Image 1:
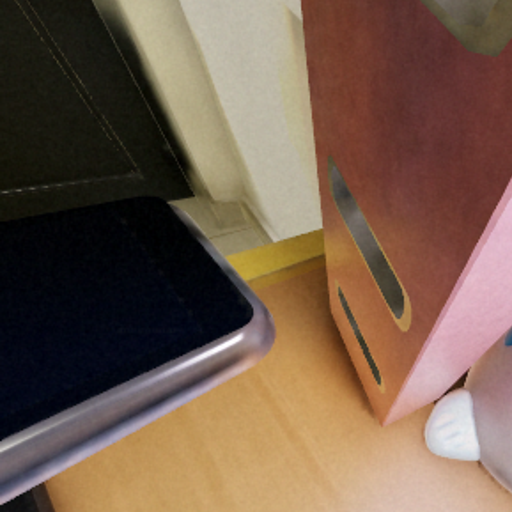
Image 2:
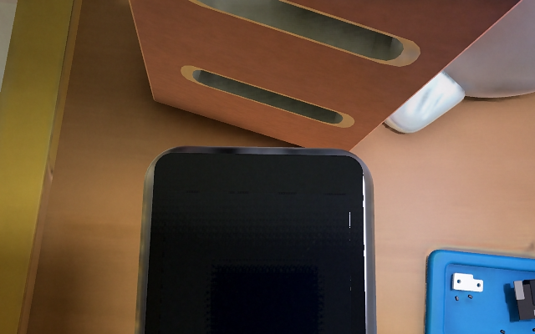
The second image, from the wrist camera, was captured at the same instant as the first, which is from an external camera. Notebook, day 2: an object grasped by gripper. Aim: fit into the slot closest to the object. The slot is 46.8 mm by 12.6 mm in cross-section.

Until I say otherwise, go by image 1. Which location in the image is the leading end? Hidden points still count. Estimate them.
(231, 265)
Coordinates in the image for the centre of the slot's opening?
(364, 239)
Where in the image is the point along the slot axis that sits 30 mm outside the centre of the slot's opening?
(222, 263)
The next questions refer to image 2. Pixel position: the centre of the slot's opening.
(295, 20)
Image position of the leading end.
(259, 148)
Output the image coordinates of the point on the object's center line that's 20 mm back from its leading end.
(257, 248)
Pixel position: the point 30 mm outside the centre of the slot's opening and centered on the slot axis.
(255, 153)
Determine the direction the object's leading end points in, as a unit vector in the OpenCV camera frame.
[0.02, -0.98, 0.21]
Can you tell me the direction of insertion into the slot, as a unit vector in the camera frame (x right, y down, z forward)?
[0.28, -0.94, 0.21]
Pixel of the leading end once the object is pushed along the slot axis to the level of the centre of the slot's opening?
(297, 22)
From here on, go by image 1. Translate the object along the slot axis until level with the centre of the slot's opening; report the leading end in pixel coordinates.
(364, 242)
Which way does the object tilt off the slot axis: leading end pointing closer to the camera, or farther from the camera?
farther
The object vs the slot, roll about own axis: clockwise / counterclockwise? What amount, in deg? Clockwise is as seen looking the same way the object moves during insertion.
7 degrees counterclockwise
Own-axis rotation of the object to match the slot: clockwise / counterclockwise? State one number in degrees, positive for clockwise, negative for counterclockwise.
+7
